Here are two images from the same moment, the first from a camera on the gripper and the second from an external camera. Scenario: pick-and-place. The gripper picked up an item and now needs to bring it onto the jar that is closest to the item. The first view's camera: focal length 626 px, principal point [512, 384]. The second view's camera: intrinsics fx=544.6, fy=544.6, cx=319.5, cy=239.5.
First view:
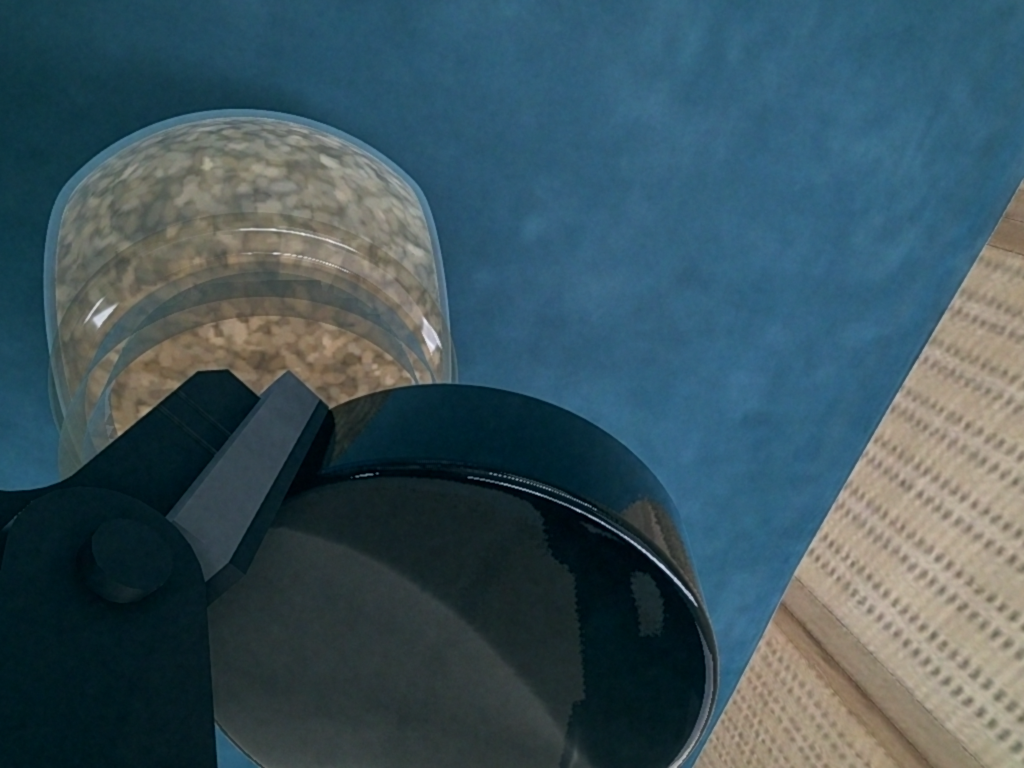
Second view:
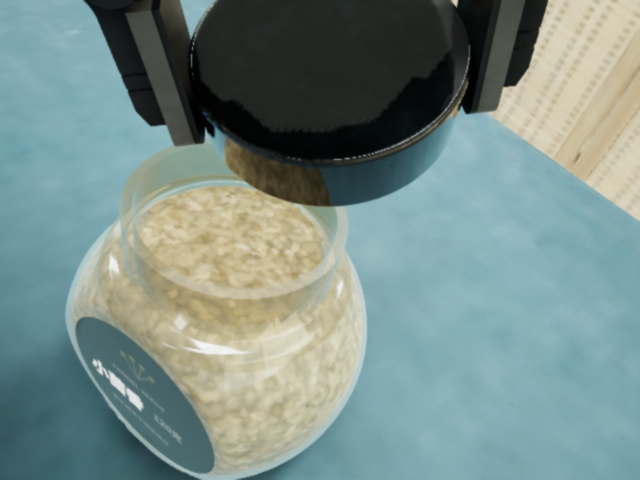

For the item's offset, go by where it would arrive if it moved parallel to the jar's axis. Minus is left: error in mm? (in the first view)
25 mm
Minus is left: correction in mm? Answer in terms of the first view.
-25 mm
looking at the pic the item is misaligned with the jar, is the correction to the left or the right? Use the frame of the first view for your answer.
to the left
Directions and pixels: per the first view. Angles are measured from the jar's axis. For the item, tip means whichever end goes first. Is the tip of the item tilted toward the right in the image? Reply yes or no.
yes
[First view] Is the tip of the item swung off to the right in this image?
Yes.
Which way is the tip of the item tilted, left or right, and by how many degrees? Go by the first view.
Right, 22 degrees
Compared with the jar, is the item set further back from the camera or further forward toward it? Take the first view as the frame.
Further back
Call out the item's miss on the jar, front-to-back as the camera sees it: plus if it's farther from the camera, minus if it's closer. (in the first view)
+7 mm
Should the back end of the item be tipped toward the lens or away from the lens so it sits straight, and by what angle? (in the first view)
Away from the lens, 3°
